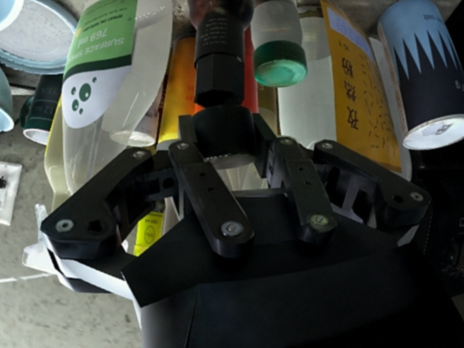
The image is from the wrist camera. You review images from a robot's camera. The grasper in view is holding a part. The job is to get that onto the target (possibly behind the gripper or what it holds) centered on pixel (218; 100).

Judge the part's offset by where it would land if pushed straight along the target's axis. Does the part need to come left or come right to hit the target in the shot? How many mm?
Left, 1.8 mm
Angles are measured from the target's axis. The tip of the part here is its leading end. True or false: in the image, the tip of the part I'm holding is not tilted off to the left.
False
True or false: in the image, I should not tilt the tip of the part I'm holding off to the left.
True
